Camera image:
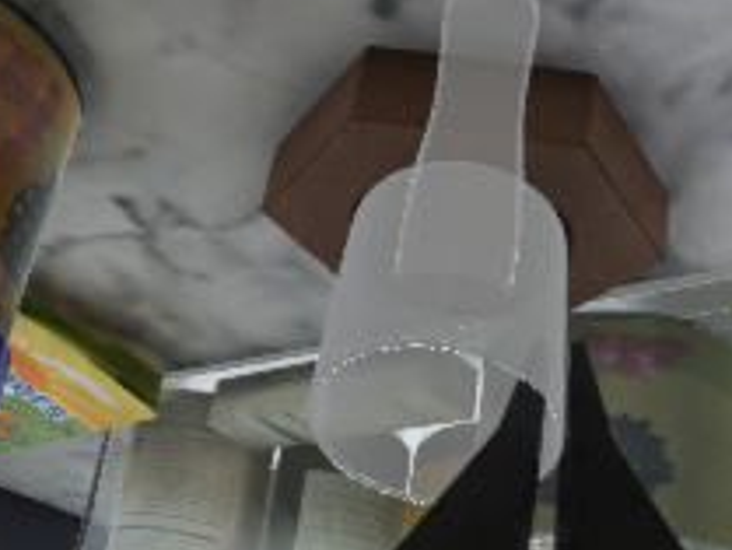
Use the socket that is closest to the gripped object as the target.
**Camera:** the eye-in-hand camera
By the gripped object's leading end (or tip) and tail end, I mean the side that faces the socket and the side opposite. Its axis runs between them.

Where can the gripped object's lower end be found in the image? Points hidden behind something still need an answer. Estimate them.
(459, 240)
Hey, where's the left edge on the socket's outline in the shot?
(348, 220)
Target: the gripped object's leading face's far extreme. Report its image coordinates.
(448, 311)
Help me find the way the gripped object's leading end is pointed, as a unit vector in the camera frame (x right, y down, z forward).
[0.03, -0.76, 0.64]
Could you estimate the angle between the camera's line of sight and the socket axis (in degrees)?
60 deg
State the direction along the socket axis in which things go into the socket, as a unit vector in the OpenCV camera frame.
[0.08, -0.90, 0.42]
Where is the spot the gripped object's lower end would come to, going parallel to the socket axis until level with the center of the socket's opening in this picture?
(464, 204)
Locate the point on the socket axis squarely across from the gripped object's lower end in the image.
(456, 270)
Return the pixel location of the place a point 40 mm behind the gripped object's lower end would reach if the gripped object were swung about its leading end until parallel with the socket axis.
(432, 424)
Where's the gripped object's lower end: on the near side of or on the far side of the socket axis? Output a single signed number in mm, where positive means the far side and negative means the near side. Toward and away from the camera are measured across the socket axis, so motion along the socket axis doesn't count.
-13.0
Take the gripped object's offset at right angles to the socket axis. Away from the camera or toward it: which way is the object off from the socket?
toward
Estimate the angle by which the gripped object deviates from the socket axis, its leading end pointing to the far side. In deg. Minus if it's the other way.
16
